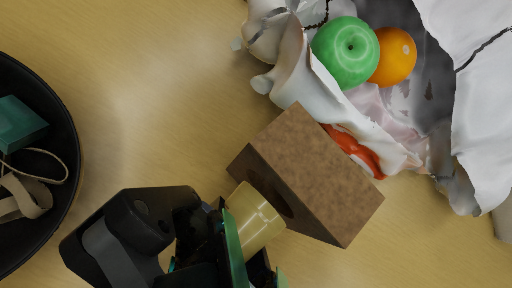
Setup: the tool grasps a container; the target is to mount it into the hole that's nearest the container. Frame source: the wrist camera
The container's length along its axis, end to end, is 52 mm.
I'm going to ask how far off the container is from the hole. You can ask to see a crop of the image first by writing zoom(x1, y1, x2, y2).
zoom(220, 140, 320, 240)
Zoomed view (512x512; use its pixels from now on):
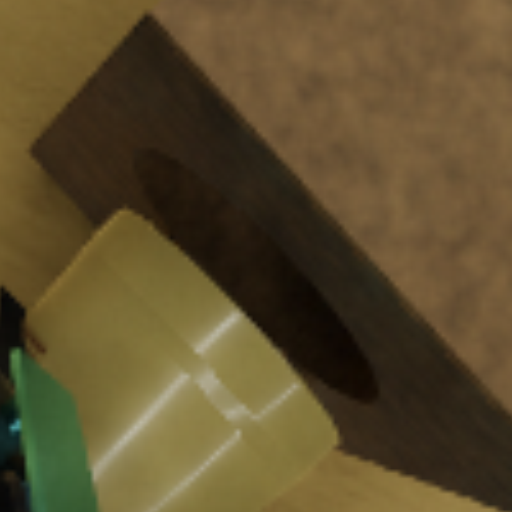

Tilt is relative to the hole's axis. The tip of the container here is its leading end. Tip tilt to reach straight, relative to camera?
3° away from the camera.

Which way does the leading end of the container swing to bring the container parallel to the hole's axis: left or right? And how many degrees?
0 degrees

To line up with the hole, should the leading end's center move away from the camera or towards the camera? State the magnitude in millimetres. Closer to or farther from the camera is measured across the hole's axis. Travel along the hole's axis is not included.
Hard to tell from this view: probably between 6.0 mm towards and 10.0 mm away. I'd look again from closer, or from another side.

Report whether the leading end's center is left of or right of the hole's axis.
right

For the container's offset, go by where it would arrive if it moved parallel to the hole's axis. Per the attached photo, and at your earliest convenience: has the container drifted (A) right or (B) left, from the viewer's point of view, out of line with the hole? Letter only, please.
A
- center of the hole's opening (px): (248, 275)
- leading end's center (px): (226, 323)
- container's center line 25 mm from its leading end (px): (99, 450)
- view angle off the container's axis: 84 degrees
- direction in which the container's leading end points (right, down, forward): [0.72, -0.65, 0.24]
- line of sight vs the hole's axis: 78 degrees
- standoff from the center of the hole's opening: 8.0 mm
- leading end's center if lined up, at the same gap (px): (211, 313)
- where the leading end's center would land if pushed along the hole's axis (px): (265, 284)
